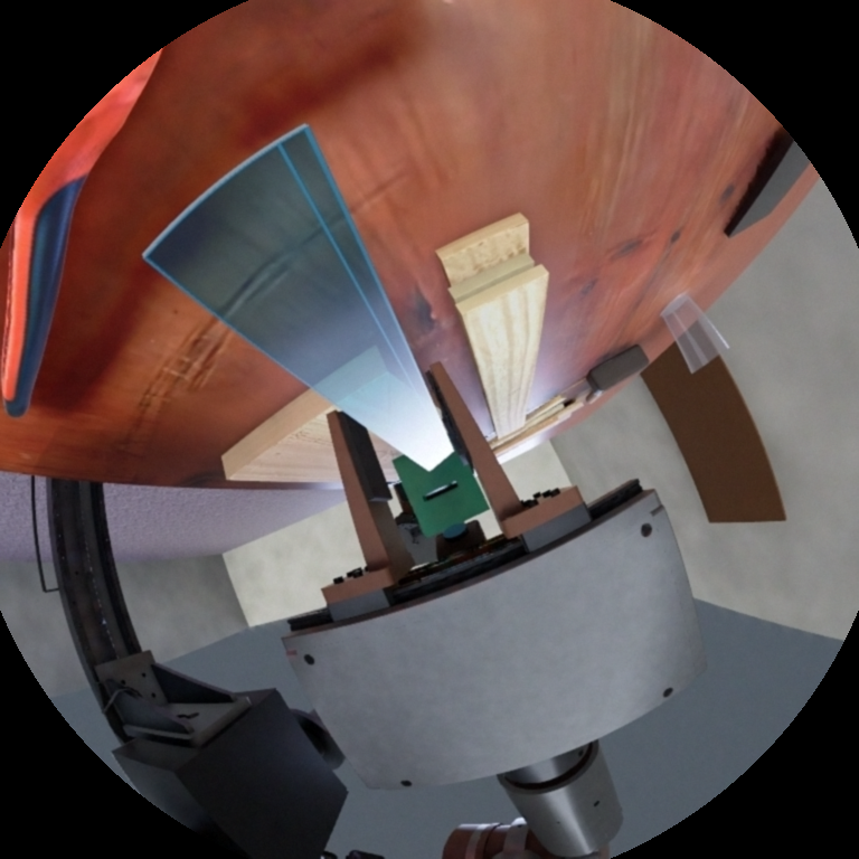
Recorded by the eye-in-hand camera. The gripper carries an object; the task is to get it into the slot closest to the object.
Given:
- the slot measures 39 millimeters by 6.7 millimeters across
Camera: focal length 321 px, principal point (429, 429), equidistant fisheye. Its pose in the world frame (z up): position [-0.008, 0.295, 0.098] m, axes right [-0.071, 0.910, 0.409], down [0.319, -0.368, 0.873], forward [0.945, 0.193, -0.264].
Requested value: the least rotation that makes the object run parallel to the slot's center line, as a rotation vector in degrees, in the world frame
[0, 0, 1]

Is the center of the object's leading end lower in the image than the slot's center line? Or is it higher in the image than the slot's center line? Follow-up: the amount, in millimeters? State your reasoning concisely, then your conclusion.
Leading end at (441, 460), slot at (440, 491)
Gap along the axis ≈ 2.5 mm
Pushed straight in, it lands at (441, 460)
Its miss has a component of 30.6 px toward the top of the picture
Scale that way ≈ 0.96 px/mm
Offset = 30.6 / 0.96 = 31.9 mm
=> Higher, 31.9 mm

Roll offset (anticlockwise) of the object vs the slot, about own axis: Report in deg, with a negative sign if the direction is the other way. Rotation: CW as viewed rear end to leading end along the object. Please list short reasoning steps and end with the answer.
Across its leading end, its midline runs from (429, 470) to (453, 450)
Matched to the slot, that would run from (426, 467) to (455, 453)
So it's rolled about 15° anticlockwise
=> 15

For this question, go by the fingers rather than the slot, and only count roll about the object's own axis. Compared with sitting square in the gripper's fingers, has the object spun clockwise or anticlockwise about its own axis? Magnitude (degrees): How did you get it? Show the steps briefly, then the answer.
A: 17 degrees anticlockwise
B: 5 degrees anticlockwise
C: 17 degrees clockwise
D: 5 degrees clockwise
Across its leading end, its midline runs from (429, 470) to (453, 450)
Square in the fingers, that would run from (426, 467) to (456, 454)
So it's rolled about 17° anticlockwise
=> A

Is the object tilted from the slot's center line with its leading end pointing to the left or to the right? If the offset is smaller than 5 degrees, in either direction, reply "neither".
neither

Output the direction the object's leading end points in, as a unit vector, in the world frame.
[0.97, 0.23, 0.00]

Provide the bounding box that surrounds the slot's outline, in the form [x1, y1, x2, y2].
[421, 480, 458, 502]

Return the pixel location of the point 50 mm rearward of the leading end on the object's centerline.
(435, 453)

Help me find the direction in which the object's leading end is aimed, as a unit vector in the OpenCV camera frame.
[0.14, 0.22, 0.96]
